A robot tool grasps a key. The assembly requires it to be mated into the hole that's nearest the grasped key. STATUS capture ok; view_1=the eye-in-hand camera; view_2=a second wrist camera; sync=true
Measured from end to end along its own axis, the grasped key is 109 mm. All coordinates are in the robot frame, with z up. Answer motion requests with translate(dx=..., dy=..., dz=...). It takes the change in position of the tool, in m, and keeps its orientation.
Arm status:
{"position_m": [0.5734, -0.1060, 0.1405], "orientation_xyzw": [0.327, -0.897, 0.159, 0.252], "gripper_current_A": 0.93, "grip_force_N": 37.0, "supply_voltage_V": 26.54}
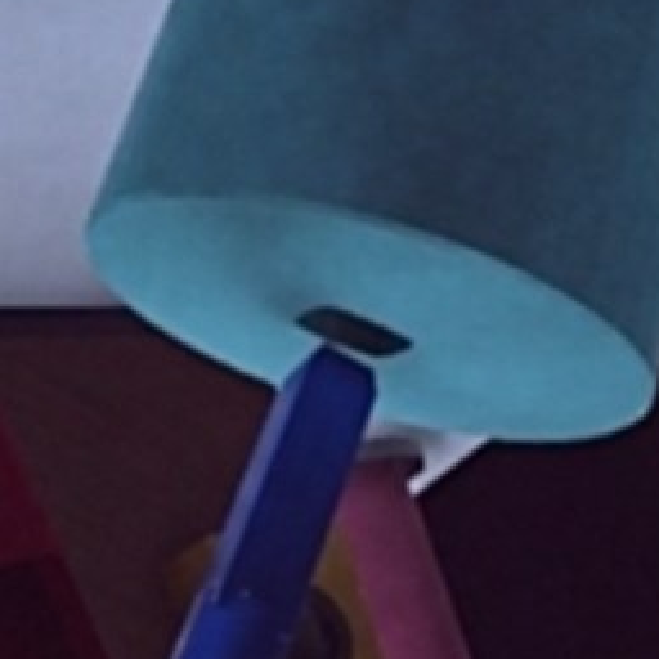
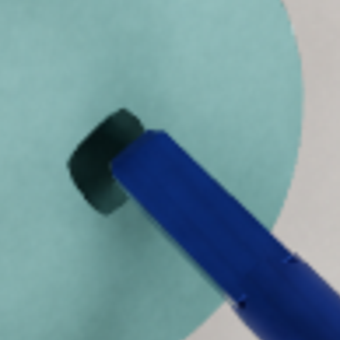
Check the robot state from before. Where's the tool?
[0.5734, -0.1060, 0.1405]
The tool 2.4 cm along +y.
translate(dx=0.0000, dy=0.0240, dz=0.0000)
